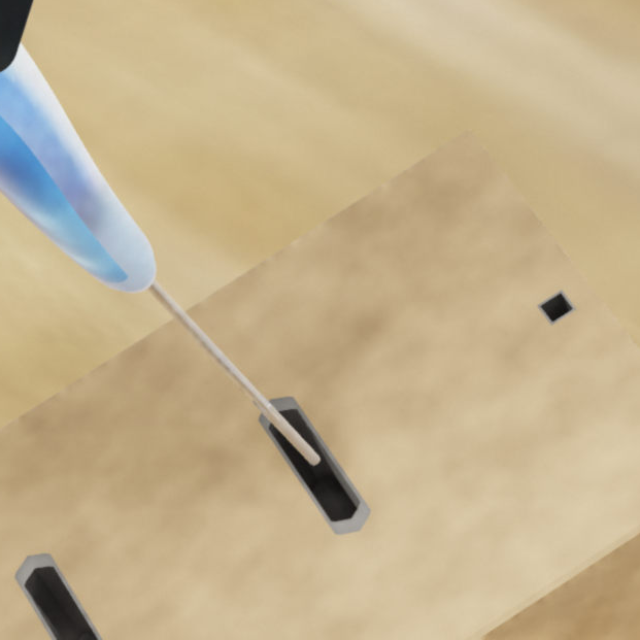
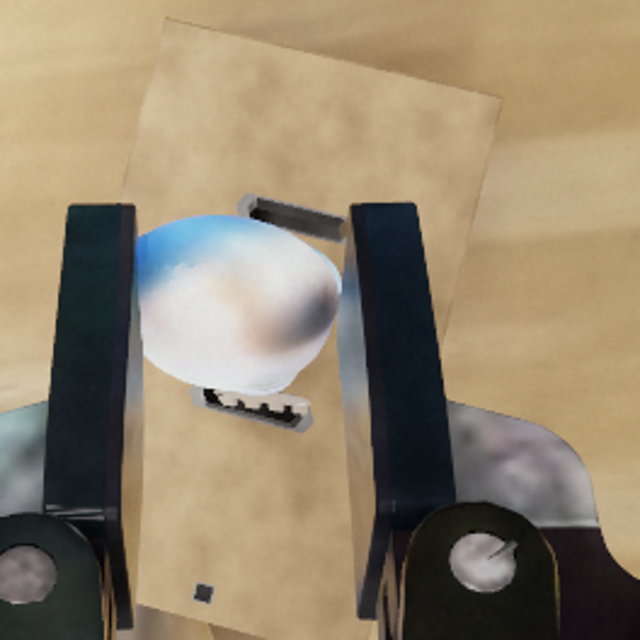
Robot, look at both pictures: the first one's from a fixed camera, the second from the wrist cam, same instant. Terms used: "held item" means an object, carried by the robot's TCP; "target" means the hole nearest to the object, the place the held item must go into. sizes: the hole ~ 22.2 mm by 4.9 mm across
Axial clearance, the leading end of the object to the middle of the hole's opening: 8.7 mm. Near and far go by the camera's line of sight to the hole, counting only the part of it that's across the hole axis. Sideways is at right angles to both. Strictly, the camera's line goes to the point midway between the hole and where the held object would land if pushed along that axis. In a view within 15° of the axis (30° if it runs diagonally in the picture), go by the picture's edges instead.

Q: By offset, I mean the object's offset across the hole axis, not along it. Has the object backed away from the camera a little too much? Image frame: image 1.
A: Yes

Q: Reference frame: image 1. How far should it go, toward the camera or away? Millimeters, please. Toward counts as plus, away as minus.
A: +2.4 mm

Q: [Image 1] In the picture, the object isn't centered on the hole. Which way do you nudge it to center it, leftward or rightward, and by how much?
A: Rightward, 1.1 mm

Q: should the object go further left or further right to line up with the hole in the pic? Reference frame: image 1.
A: further right

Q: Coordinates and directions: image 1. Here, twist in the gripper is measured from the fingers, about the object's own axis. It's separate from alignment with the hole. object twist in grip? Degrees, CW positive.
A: +8°

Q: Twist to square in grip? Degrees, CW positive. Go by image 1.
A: -8°

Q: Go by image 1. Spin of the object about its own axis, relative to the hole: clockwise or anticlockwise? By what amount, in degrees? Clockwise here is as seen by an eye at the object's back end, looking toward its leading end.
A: 8 degrees anticlockwise

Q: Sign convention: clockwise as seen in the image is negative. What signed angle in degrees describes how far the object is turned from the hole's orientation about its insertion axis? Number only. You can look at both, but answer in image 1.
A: 8

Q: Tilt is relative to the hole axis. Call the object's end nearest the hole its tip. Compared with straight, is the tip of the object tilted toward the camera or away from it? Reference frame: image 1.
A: The tip is tilted 5° away from the camera.

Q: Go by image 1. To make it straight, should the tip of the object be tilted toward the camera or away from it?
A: The tip should be tilted 5° toward the camera.
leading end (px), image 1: [281, 425]
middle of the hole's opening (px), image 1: [313, 464]
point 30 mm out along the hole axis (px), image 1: [249, 354]
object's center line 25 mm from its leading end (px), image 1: [215, 355]
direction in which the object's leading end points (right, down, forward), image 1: [0.30, 0.40, 0.87]
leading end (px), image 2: [264, 406]
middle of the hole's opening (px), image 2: [251, 405]
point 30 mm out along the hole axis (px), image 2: [253, 412]
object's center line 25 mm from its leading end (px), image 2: [260, 393]
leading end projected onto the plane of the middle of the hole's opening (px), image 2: [263, 404]
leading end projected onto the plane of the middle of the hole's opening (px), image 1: [299, 456]
